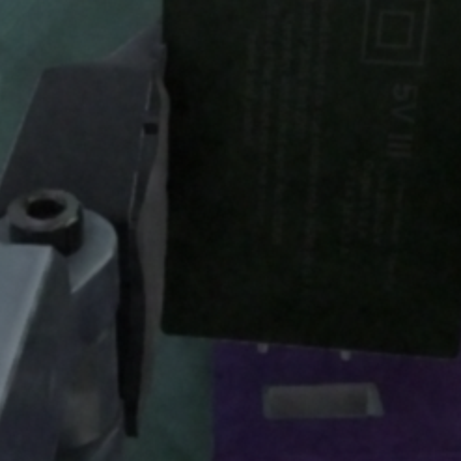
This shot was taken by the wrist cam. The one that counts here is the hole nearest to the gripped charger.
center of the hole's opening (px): (321, 400)
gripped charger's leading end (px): (304, 347)
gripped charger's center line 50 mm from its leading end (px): (327, 27)
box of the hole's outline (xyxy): [268, 384, 376, 416]
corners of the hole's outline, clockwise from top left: (268, 386), (368, 384), (376, 414), (271, 416)
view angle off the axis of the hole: 56°
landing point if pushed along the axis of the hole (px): (303, 390)
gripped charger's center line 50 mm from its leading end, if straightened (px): (306, 27)

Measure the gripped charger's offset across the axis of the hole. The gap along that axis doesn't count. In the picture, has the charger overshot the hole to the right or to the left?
It has overshot to the left.

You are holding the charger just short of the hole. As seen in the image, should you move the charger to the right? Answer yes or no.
Yes

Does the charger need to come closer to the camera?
Yes.

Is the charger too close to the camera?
No.

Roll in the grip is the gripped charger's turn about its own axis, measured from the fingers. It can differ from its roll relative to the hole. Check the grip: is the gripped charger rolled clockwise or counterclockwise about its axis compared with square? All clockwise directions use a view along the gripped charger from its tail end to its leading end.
clockwise

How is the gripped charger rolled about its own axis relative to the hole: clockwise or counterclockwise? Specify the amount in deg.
clockwise, 7°

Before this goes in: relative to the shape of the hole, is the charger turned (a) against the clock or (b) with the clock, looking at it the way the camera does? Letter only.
b
